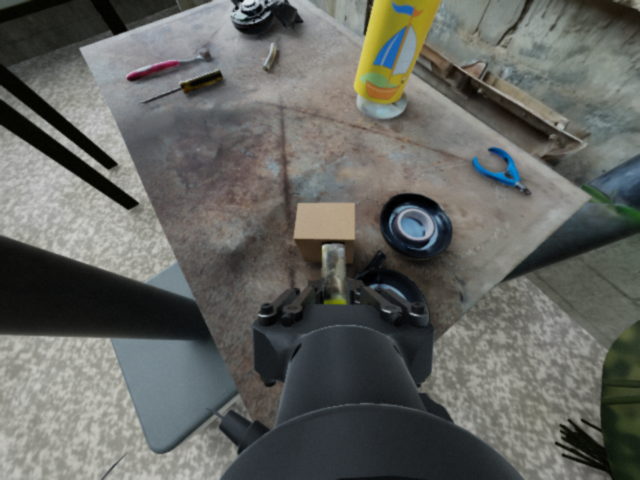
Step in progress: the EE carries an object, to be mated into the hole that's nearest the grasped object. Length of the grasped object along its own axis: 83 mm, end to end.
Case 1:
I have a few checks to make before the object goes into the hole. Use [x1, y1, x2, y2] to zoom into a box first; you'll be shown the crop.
[270, 230, 370, 330]
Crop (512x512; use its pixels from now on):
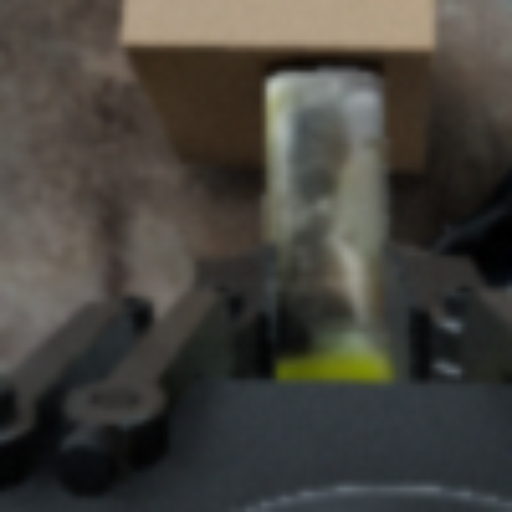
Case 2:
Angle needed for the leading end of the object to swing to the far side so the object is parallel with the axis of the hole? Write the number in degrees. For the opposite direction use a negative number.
-7
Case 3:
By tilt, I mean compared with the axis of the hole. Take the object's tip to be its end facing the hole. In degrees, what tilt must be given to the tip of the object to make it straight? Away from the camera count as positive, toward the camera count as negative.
-7°
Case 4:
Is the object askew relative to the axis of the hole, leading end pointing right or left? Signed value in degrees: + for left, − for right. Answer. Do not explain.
+4
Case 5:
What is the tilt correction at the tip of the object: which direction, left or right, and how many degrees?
Right, 4°
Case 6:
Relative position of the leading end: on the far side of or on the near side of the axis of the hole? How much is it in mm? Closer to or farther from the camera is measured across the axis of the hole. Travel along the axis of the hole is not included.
Unclear from this view: probably between 8 mm to the near side and 4 mm to the far side. I'd look again from closer, or from another side.
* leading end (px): (322, 81)
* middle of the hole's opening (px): (323, 72)
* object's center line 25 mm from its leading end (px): (326, 188)
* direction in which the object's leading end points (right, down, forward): [0.00, -0.85, 0.52]
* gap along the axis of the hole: 4 mm
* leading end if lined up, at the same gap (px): (322, 89)
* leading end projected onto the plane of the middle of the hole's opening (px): (323, 64)
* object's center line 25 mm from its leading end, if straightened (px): (317, 193)
